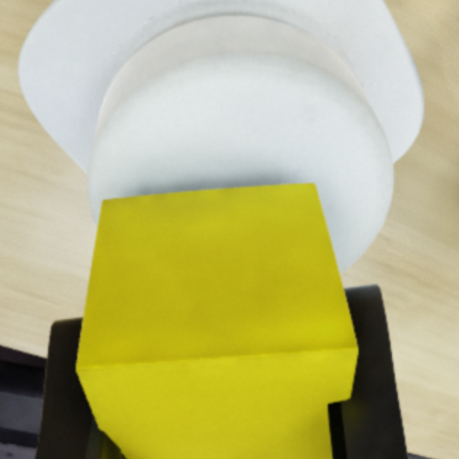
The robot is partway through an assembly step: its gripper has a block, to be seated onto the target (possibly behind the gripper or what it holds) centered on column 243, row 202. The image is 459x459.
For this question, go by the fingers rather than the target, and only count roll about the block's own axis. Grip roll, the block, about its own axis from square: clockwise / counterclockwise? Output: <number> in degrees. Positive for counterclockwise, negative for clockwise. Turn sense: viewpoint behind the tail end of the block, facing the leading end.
-6
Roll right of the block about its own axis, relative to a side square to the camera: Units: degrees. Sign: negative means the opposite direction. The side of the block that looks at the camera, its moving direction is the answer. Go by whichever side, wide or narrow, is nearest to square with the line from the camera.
-2
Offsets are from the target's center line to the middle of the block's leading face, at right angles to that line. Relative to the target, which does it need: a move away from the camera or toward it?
toward
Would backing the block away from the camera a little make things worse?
Yes
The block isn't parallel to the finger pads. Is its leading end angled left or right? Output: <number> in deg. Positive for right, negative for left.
-2
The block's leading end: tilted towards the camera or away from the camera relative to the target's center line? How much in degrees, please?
0°
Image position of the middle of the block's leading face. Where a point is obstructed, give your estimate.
[216, 268]
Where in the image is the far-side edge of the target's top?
[249, 311]
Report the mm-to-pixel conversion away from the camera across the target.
6.4
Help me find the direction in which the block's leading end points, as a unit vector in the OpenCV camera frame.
[-0.01, -0.76, 0.65]
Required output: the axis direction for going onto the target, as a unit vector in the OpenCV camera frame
[-0.01, -0.75, 0.66]
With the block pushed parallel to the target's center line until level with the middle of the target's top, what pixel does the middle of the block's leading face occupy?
[215, 247]
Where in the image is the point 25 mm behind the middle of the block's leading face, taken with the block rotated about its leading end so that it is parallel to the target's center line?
[223, 433]
